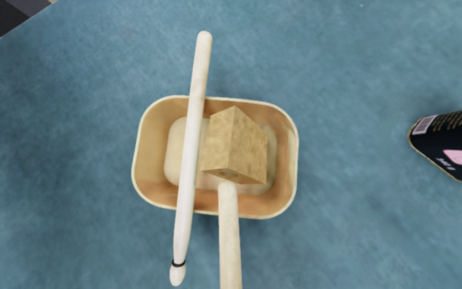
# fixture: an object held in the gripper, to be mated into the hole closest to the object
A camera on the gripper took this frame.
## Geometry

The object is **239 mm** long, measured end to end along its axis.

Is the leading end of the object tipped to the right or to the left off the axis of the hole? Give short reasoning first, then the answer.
Leading end at (227, 181)
50 mm back along its center line: (229, 251)
If it were straight, that would be at (218, 251)
The difference has a component of 10.5 px to the right
At about 1.39 px/mm, that's 10.5 / 1.39 = 7.6 mm
Its tail end leans asin(7.6 / 50) = 9° that way, so its leading end points to the left
Final answer: Left
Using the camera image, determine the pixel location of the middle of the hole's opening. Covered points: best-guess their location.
(228, 174)
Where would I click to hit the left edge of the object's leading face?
(218, 182)
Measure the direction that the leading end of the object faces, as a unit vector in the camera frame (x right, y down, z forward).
[-0.04, -0.92, 0.39]
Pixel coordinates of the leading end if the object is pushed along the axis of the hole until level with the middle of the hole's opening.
(228, 174)
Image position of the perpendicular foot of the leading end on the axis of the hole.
(227, 181)
